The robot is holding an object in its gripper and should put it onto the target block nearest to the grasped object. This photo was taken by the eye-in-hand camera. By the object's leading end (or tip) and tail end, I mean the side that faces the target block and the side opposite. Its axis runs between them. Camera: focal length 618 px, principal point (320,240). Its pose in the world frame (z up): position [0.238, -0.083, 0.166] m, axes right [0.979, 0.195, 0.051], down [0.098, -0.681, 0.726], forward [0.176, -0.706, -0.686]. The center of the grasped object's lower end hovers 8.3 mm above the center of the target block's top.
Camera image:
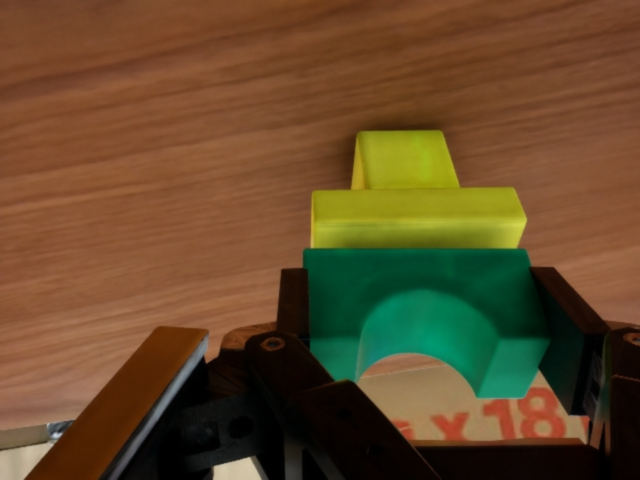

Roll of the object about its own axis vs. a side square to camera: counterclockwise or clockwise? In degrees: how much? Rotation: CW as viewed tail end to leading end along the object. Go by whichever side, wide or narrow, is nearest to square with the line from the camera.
clockwise, 13°

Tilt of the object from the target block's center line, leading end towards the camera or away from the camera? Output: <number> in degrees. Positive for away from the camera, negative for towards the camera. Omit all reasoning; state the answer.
0

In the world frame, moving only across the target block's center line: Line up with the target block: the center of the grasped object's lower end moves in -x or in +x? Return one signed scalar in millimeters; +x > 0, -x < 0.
2.9

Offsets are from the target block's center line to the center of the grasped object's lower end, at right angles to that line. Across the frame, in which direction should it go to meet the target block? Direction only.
right

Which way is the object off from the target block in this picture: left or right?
left

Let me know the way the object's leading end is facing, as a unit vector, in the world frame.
[0.03, 0.01, -1.00]

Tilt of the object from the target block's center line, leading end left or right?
right

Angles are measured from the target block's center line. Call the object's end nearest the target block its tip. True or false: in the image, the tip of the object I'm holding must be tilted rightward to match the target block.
False

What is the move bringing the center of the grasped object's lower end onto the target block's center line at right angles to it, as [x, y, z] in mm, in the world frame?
[2.9, 1.7, 0.0]

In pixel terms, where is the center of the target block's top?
(415,256)

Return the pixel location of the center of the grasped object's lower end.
(408,281)

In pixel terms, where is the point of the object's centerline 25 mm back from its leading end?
(419,355)

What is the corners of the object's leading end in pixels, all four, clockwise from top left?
(302,246), (526,246), (501,311), (302,311)

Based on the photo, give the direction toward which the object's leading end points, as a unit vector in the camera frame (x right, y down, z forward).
[-0.02, -0.73, 0.69]

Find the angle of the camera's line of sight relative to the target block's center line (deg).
49°

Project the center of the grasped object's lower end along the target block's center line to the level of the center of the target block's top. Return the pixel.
(404,259)
